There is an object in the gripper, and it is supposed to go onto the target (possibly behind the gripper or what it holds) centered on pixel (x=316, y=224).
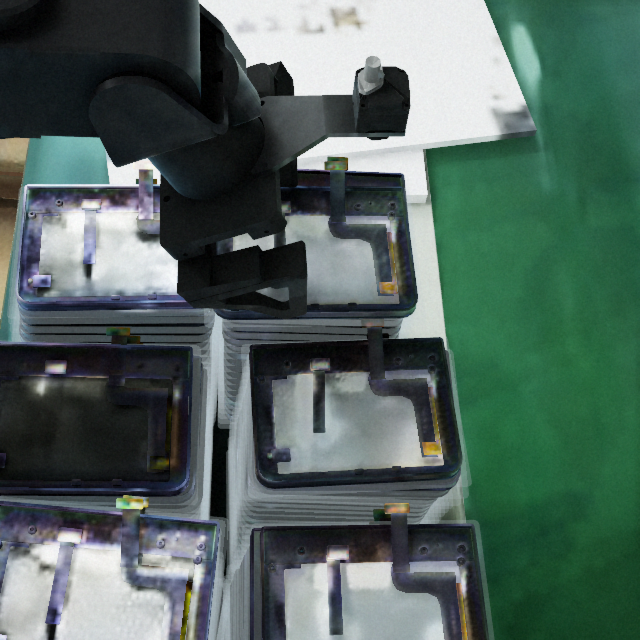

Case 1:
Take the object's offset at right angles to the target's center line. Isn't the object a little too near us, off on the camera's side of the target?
Yes
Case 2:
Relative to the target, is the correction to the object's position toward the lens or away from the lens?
Away from the lens
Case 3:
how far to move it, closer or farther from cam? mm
farther, 34 mm
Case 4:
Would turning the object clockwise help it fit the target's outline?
Yes.
